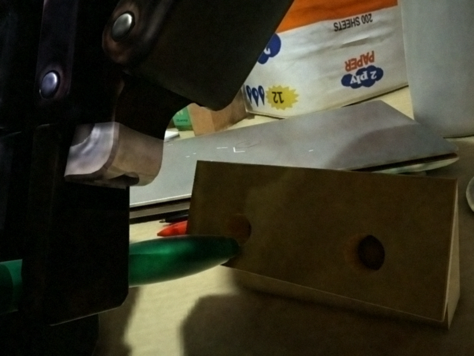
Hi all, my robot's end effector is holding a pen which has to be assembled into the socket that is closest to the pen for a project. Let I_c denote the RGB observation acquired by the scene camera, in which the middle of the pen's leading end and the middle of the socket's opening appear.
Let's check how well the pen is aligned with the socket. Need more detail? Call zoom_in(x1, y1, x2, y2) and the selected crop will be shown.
zoom_in(120, 180, 260, 320)
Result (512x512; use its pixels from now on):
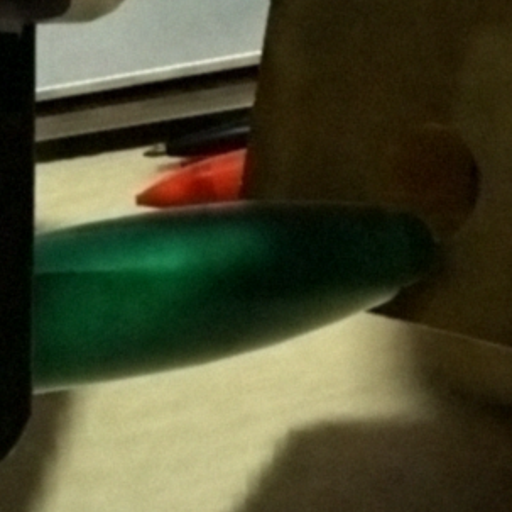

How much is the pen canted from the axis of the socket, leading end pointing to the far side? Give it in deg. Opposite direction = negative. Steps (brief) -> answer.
If it were straight, the pen would be seen about 32° from end-on
It's seen about 31° from end-on
Its back end leans 32 - 31 = 1° to the near side, so its leading end points to the far side
Answer: 1

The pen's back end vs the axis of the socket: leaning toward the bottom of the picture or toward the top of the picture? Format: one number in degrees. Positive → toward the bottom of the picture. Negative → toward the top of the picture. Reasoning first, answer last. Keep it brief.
Leading end at (408, 246)
50 mm back along its center line: (72, 306)
If it were straight, that would be at (64, 252)
The difference has a component of 53.2 px toward the bottom of the picture
At about 13.42 px/mm, that's 53.2 / 13.42 = 4.0 mm
Its back end leans asin(4.0 / 50) = 5° that way, so its leading end points toward the top of the picture
Answer: 5
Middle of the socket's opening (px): (426, 182)
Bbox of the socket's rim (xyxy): [377, 123, 478, 243]
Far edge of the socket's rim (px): (377, 182)
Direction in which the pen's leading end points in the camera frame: [0.50, 0.07, 0.86]
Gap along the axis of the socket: 3.9 mm
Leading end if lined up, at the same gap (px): (408, 181)
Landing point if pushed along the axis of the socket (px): (427, 246)
